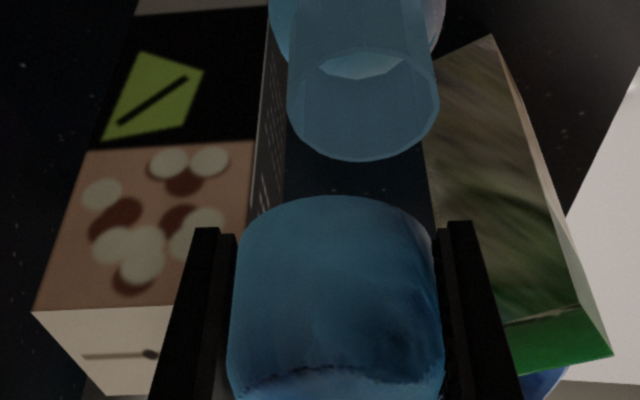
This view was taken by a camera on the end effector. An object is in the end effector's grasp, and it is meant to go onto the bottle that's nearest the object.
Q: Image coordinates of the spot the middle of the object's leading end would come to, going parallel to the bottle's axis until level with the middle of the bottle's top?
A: (332, 153)

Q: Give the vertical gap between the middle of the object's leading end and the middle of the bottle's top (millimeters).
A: 28.9

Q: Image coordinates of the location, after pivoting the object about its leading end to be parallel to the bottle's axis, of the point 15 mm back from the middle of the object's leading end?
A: (335, 324)

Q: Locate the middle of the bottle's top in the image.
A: (363, 110)

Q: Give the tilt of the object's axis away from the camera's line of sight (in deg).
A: 56

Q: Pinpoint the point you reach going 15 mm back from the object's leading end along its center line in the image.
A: (335, 324)

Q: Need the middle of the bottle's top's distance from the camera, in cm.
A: 13.2 cm

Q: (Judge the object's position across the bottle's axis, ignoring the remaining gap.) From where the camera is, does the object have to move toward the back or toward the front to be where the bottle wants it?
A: front

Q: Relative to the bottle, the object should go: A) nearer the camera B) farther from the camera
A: A

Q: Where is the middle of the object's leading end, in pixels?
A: (334, 257)

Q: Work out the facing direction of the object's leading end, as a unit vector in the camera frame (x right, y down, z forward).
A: [0.01, -0.77, 0.64]
